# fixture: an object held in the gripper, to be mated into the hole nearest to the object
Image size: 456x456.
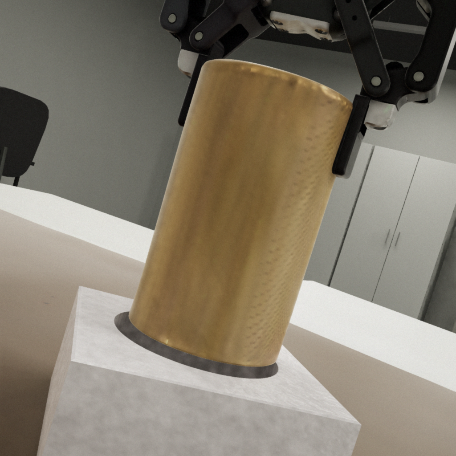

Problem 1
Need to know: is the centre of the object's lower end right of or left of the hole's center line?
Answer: Right

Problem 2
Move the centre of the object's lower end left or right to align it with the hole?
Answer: Left

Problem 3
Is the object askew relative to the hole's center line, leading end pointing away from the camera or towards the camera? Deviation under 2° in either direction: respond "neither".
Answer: neither

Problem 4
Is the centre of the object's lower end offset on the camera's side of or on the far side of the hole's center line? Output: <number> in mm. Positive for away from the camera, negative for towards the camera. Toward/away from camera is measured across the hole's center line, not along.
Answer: 8

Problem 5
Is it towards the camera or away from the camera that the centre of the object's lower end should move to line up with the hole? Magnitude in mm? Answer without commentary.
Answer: 8 mm towards
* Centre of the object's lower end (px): [202, 336]
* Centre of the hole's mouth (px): [196, 341]
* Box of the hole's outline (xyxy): [113, 310, 278, 378]
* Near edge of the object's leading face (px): [195, 358]
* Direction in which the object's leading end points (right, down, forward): [-0.30, 0.95, 0.07]
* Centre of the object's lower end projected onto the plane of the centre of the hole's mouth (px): [201, 338]
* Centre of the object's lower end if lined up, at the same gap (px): [197, 338]
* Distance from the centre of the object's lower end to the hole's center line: 8 mm
